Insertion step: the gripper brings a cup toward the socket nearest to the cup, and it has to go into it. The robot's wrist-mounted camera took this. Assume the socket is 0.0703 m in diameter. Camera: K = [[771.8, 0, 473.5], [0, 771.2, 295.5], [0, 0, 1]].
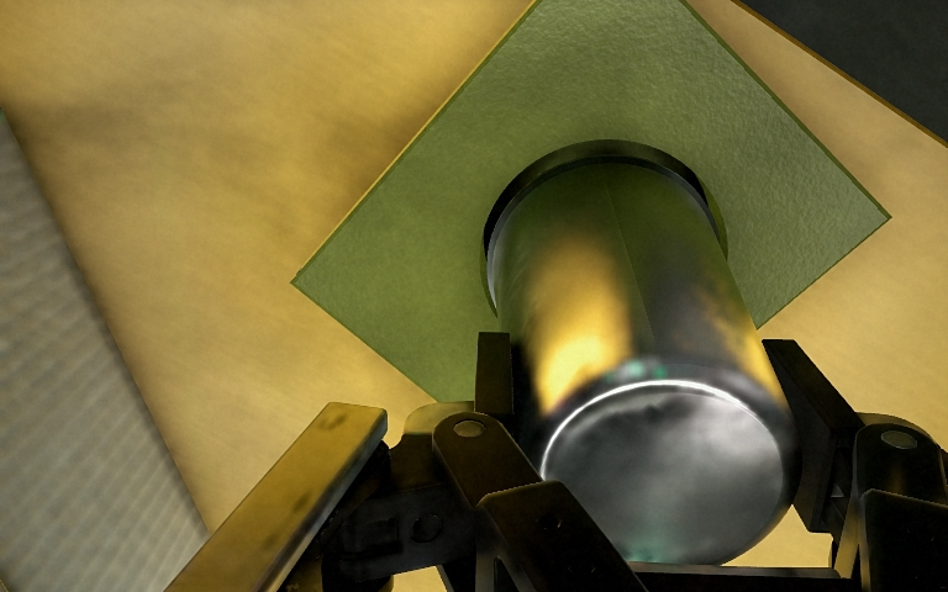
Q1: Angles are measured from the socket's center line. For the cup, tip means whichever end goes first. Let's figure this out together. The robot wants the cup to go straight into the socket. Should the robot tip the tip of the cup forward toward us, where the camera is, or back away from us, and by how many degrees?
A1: Back away from us, 5.1 degrees.

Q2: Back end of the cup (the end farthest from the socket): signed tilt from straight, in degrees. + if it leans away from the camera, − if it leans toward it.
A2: 5.1°

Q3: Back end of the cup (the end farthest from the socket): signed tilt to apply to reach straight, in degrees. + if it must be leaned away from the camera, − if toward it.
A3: -5.1°
